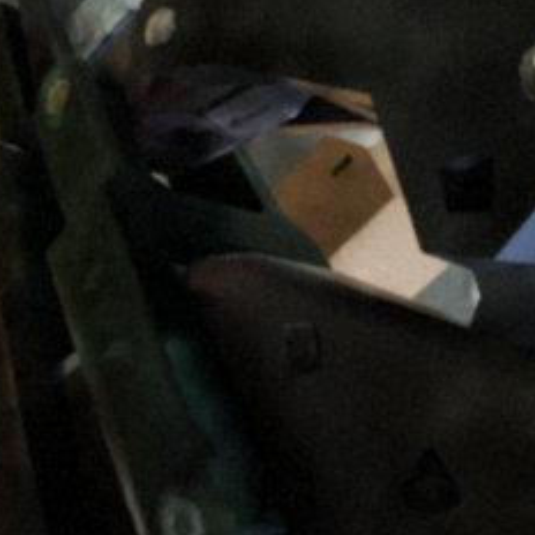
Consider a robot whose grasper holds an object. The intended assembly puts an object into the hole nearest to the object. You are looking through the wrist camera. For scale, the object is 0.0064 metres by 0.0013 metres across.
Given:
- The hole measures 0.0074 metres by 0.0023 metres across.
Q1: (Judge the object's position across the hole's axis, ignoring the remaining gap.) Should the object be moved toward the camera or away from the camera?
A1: away from the camera
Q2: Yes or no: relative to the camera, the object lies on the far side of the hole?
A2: No
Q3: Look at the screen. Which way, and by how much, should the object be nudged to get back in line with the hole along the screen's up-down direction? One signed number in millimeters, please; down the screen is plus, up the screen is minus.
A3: +9.7 mm
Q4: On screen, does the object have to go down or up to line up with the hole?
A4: Down
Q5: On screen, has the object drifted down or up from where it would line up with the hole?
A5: Up
